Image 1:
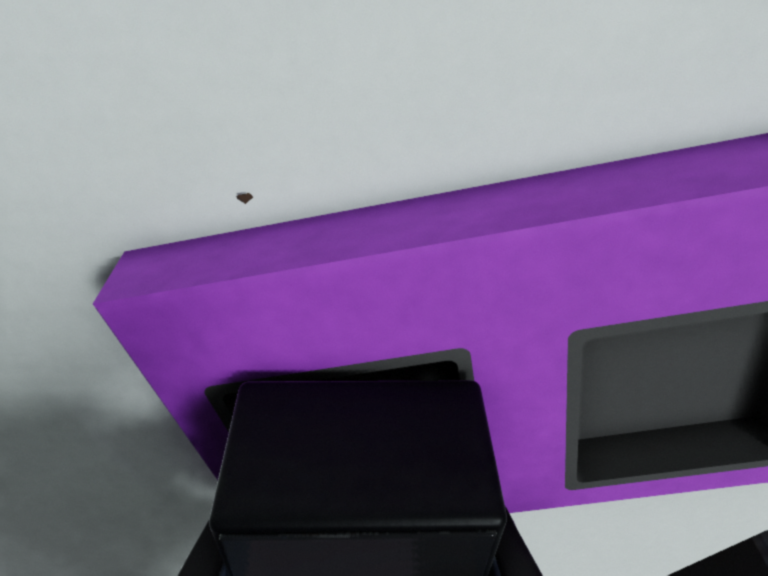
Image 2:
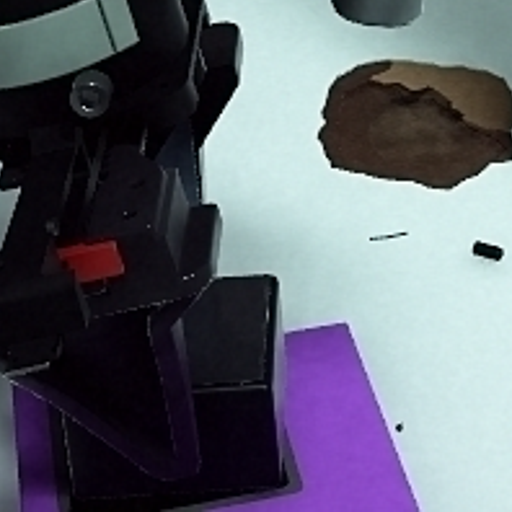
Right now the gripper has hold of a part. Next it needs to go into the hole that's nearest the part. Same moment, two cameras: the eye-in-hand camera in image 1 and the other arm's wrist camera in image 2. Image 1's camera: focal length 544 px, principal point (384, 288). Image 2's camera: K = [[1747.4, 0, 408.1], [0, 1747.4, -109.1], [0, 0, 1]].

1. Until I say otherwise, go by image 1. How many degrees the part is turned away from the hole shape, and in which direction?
12° clockwise
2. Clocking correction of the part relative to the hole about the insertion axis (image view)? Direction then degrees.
CCW 12 deg
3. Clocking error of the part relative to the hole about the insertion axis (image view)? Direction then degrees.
CW 12 deg
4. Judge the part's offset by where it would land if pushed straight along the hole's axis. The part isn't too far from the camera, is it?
No, it isn't.
